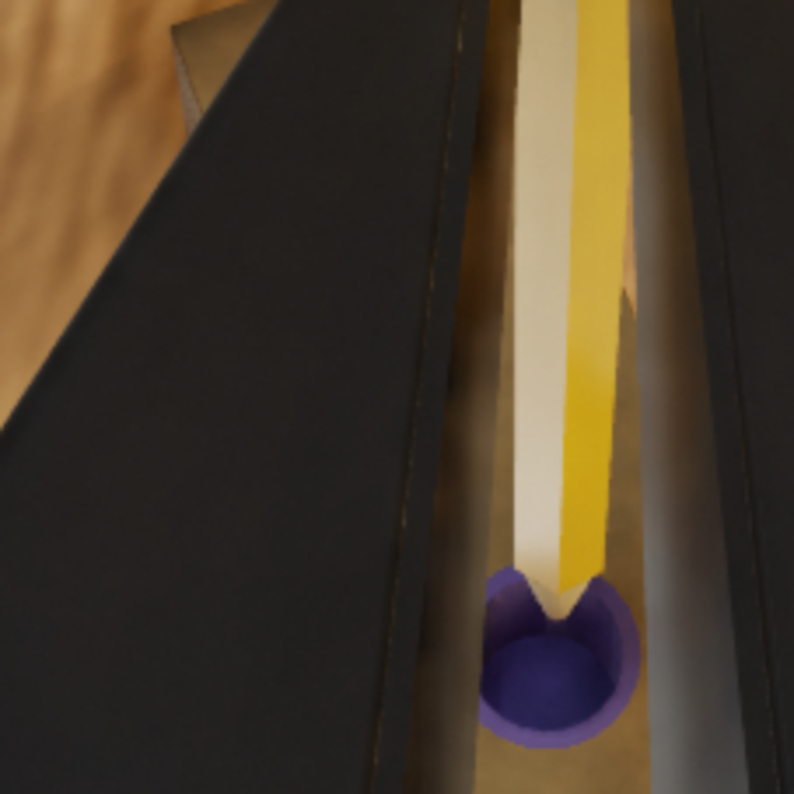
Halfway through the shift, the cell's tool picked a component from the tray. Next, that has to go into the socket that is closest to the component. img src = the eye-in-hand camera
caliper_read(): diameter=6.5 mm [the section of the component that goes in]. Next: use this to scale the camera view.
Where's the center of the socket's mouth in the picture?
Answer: (545, 652)
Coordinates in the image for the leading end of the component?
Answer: (557, 606)
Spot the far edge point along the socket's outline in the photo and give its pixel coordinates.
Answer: (547, 575)
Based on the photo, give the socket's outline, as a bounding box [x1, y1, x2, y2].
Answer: [467, 575, 623, 731]
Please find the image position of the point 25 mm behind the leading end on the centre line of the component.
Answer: (560, 498)
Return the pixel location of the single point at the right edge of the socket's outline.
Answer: (623, 655)
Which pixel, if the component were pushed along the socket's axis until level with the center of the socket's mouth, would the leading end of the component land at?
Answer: (556, 623)
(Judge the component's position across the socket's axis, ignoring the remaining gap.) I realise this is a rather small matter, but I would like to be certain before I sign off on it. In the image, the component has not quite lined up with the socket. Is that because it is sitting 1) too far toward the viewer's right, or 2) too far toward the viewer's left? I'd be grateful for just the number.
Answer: 1
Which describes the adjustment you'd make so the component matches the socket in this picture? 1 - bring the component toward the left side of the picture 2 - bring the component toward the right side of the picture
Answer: 1
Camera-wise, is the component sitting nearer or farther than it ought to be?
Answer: farther
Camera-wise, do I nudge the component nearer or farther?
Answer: nearer
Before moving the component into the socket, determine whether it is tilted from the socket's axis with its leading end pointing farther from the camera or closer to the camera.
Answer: Farther
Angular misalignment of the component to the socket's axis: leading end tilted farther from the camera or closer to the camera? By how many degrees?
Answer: 1.6° farther
